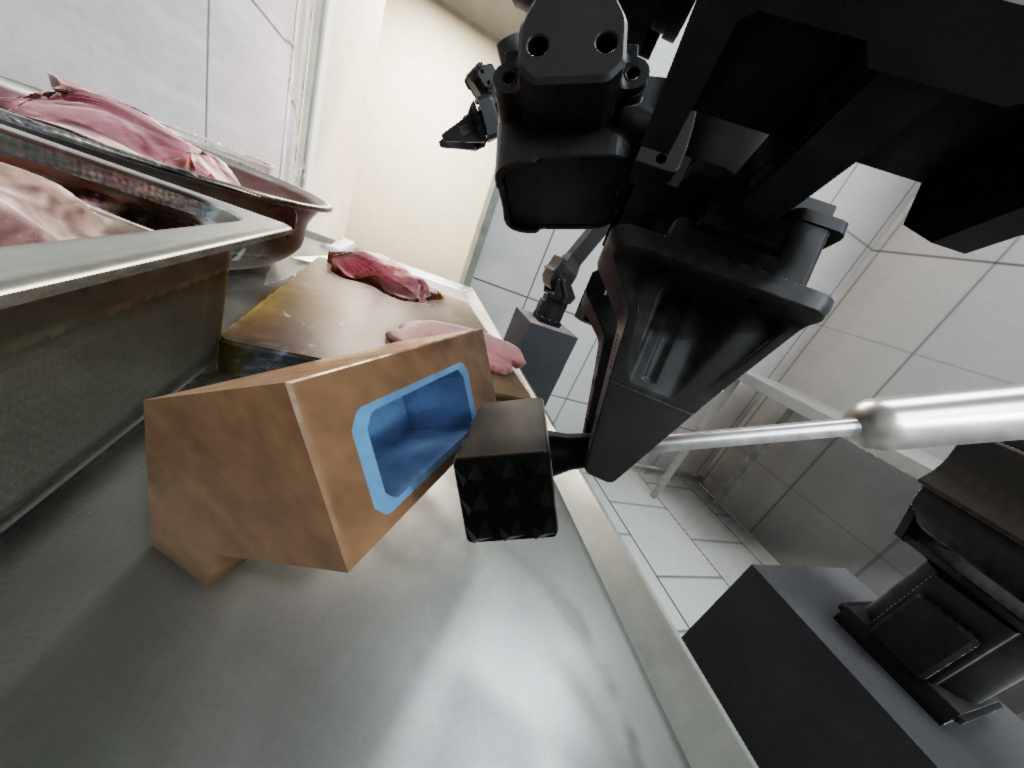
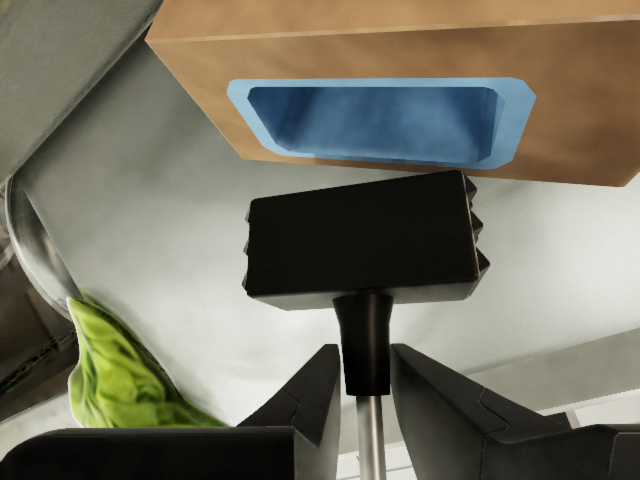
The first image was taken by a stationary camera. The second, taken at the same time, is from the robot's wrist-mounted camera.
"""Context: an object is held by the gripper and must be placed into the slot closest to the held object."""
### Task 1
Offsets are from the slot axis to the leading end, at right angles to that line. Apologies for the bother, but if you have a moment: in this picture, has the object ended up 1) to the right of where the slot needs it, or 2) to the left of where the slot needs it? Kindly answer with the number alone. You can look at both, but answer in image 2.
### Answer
1
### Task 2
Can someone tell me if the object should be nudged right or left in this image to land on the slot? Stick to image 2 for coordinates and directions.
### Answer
It should be nudged left.
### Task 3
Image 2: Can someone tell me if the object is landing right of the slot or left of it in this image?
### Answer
It's landing right of it.
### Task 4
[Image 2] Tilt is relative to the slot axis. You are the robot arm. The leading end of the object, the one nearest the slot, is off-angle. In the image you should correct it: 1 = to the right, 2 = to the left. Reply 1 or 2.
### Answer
1
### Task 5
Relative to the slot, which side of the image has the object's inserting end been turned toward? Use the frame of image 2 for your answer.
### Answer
Left
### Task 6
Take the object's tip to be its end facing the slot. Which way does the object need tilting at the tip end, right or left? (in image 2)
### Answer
Right
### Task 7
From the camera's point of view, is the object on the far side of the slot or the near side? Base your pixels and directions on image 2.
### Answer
The far side
